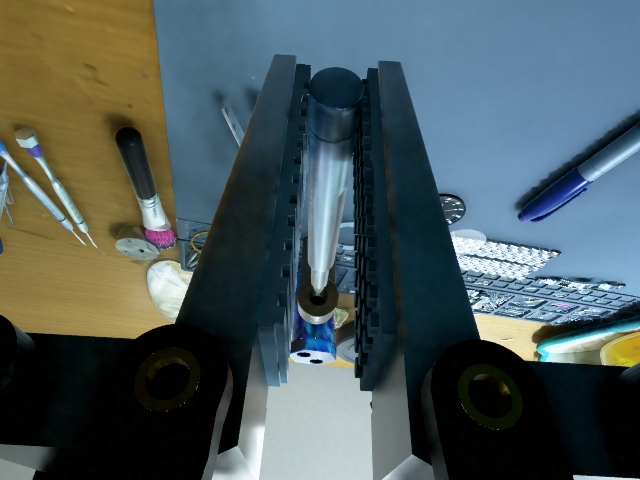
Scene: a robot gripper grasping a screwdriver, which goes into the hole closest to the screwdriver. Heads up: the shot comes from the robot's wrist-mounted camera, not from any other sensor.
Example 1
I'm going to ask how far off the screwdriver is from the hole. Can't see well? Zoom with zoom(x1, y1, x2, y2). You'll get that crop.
zoom(260, 250, 360, 350)
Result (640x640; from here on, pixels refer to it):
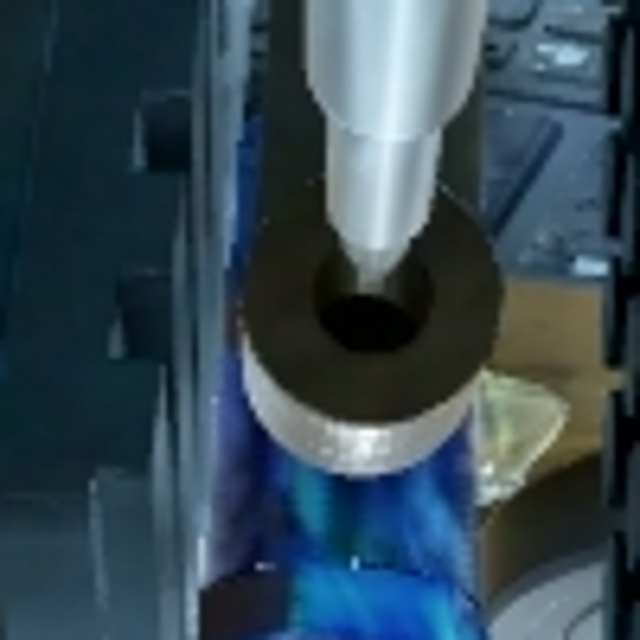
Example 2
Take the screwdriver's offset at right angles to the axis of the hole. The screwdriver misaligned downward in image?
Yes
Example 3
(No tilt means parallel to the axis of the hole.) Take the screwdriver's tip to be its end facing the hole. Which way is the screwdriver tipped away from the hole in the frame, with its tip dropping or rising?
dropping
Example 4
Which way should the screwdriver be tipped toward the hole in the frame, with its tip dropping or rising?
rising
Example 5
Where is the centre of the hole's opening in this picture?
(372, 294)
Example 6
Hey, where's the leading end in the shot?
(372, 271)
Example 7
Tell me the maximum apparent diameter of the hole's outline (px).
121
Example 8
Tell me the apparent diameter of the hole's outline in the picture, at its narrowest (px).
118
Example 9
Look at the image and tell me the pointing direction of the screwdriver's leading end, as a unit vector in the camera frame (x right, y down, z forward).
[-0.03, 0.40, 0.91]
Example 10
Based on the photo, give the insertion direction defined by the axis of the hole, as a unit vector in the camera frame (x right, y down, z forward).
[-0.04, 0.33, 0.94]
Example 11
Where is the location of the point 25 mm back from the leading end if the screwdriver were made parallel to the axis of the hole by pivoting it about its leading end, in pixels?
(385, 195)
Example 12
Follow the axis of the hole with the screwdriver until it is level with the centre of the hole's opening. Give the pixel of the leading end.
(364, 310)
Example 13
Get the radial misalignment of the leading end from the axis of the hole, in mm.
1.6
